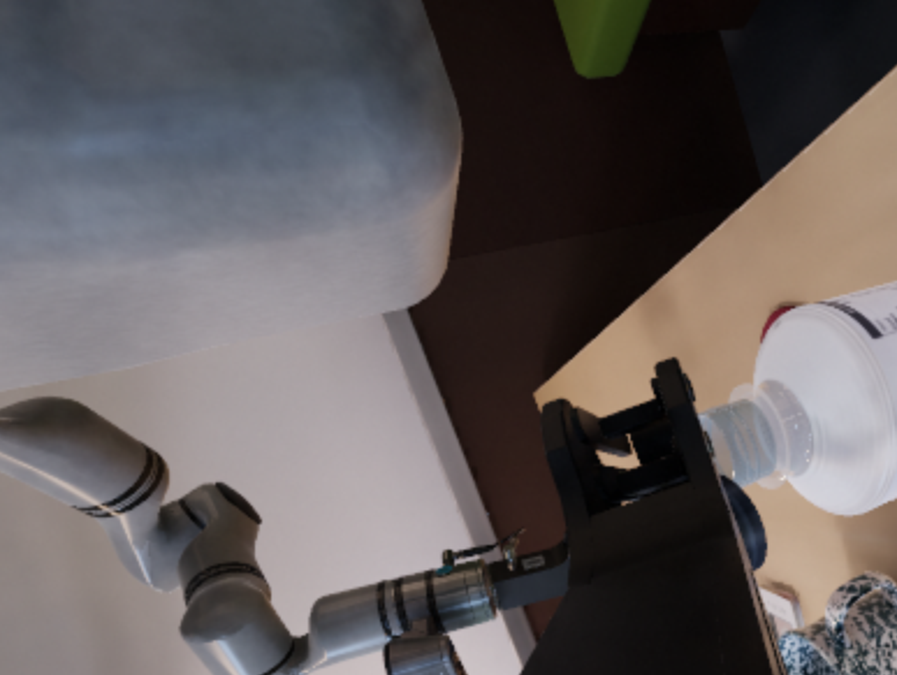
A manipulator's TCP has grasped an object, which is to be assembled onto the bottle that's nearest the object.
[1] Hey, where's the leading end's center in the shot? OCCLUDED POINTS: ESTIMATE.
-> (730, 522)
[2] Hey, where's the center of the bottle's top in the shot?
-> (711, 453)
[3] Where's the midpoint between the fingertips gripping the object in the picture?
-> (698, 531)
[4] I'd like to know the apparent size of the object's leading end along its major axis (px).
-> 109
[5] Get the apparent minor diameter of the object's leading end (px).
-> 57
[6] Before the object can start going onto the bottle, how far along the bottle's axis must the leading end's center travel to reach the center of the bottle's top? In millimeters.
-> 4.4 mm
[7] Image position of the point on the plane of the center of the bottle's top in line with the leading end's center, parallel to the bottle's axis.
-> (742, 516)
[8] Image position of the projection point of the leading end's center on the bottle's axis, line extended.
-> (698, 458)
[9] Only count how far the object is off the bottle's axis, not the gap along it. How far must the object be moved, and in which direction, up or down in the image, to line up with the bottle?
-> 20.4 mm up
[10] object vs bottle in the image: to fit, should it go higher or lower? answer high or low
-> high
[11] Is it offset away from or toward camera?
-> Toward
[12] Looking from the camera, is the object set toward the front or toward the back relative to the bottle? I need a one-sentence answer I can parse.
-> It is set toward the front.
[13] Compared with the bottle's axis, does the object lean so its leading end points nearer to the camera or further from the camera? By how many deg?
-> 8° further
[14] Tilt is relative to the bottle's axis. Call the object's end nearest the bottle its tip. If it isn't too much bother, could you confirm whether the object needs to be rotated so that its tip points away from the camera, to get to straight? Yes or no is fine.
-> No
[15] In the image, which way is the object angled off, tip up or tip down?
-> Tip up
